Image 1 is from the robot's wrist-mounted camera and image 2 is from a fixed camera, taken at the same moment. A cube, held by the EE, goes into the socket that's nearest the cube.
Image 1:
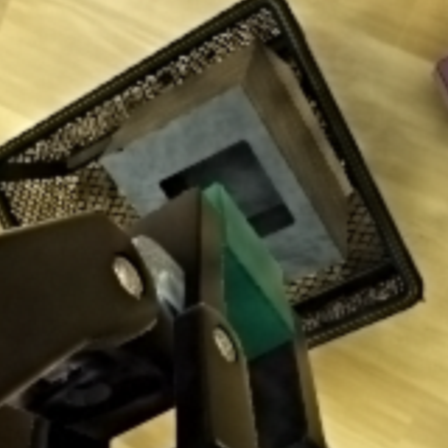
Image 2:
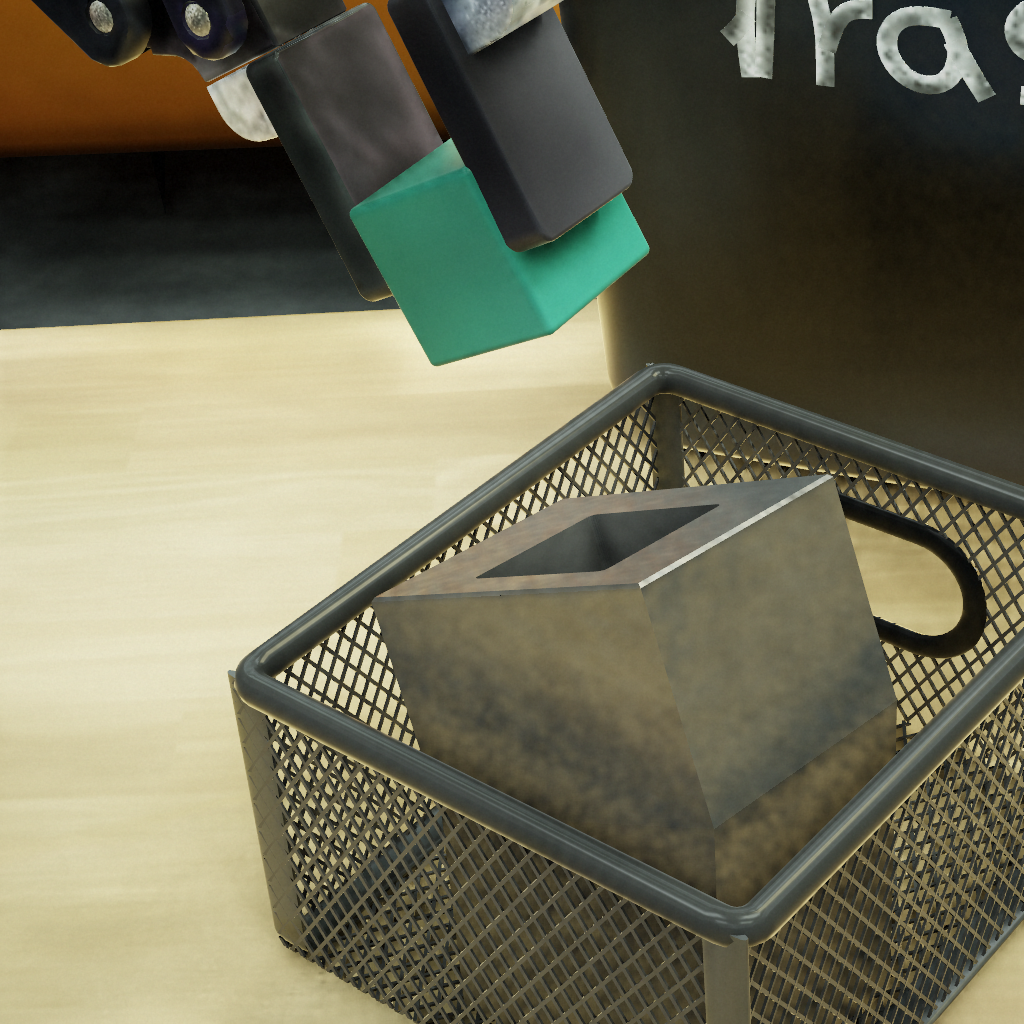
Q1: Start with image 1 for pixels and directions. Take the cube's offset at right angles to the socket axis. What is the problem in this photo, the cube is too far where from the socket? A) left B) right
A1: A
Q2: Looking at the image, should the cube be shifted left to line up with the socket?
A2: No
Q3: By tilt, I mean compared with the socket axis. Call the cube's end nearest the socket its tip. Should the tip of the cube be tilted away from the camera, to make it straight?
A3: No
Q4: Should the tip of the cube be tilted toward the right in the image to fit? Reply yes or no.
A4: yes
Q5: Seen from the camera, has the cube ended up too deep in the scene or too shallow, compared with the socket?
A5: Too shallow
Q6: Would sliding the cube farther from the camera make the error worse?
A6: No
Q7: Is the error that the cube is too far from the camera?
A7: No
